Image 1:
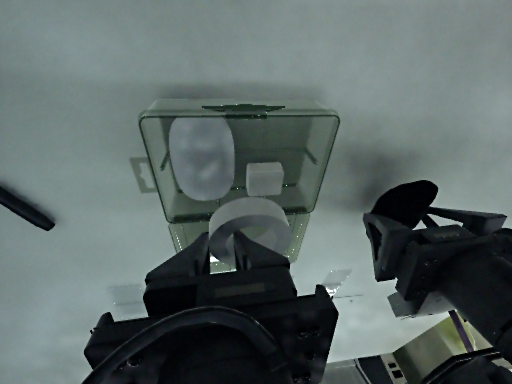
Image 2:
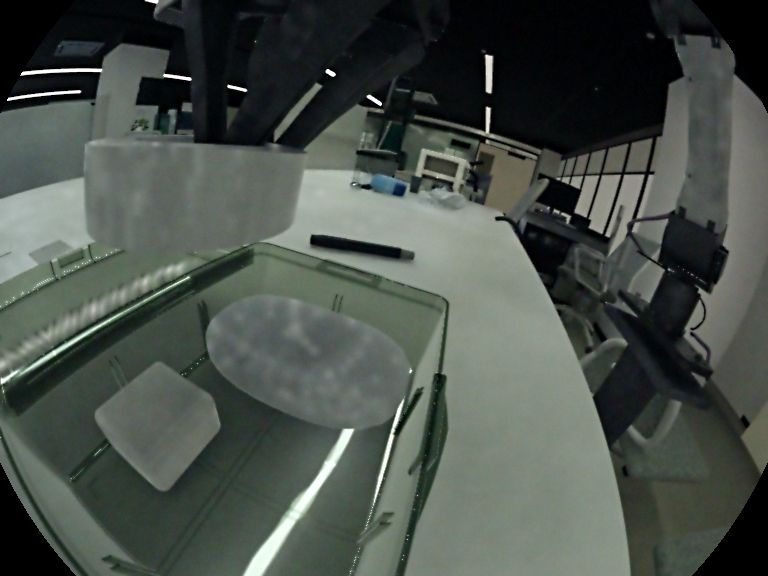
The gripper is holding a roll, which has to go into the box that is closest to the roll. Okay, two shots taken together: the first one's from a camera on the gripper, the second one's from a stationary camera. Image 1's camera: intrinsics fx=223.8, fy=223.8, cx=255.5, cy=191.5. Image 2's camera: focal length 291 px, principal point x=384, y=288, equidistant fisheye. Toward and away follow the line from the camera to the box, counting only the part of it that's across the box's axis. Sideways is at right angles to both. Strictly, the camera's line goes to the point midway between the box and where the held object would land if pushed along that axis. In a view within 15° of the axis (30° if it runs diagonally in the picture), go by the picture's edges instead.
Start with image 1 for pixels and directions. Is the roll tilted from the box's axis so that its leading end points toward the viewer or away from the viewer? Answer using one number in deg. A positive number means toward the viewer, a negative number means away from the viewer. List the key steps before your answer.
If it were straight, the roll would be seen about 48° from end-on
It's seen about 45° from end-on
Its back end leans 48 - 45 = 3° toward the viewer, so its leading end points away from the viewer
Answer: -3
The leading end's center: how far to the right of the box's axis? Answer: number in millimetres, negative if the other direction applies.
-5.4
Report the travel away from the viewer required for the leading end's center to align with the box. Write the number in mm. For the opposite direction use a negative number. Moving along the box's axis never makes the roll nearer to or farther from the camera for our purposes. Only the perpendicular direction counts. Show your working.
Image 1: leading end at x=248, y=224, box at x=244, y=175
Image 2: leading end at x=194, y=209, box at x=255, y=346
Let g be the gap along the axis, d the offset away from image 1's camera, and s the offset to the right in image 1
s ≈ -5.4 mm
In image 1 it looks 43.0 mm out along the axis: 0.59 g + 0.81 d + 0.02 s = 43.0
In image 2 it looks -20.7 mm across the axis (right is positive): -0.89 d - 0.46 s = -20.7
Solving: g = 37.3 mm, d = 26.0 mm
Answer: -26.0
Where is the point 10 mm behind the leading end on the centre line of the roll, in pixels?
x=249, y=233
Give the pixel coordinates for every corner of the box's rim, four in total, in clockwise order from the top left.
x=138, y=117, x=340, y=116, x=312, y=212, x=168, y=223
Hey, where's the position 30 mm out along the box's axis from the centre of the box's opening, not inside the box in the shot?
x=249, y=196
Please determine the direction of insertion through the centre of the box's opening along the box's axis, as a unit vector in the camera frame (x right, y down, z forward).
[-0.16, -0.63, 0.76]
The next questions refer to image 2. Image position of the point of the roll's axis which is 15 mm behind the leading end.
x=198, y=159
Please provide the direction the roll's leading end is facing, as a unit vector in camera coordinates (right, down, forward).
[-0.27, 0.86, 0.43]
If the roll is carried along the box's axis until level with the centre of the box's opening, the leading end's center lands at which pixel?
x=199, y=316
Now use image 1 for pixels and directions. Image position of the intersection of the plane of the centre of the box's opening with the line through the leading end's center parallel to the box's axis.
x=243, y=197
